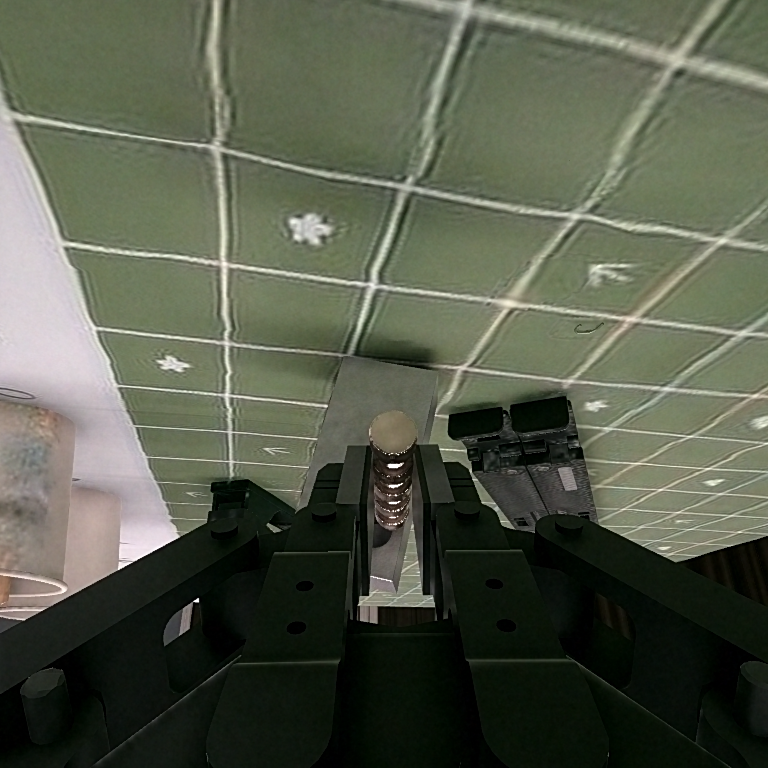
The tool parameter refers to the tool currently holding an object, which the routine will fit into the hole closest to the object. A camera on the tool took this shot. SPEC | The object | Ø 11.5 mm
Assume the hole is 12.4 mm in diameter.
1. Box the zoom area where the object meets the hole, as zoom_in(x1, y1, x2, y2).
zoom_in(310, 460, 440, 590)
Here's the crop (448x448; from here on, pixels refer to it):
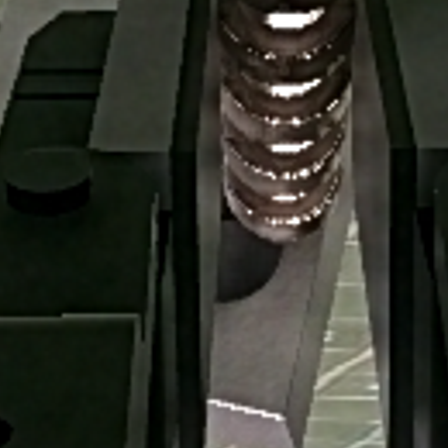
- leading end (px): (282, 206)
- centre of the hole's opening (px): (223, 242)
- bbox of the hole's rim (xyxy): [164, 182, 282, 302]
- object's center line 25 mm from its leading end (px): (283, 135)
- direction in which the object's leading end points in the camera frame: [0.01, 0.47, 0.88]
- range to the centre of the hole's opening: 21.4 cm

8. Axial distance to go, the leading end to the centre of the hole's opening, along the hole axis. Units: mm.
Unclear from nearly end-on: about 0 to 13 mm. A side view would settle it.
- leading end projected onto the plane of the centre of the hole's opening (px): (283, 209)

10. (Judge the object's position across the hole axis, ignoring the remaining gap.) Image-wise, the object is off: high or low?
High

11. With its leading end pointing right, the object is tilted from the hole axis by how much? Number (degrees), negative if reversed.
-4

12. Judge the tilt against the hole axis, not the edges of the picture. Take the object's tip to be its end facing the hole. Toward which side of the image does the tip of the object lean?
Left

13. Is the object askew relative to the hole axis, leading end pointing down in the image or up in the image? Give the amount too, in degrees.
1° down

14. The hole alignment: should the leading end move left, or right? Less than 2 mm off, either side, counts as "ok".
left

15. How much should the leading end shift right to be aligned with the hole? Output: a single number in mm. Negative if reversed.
-6
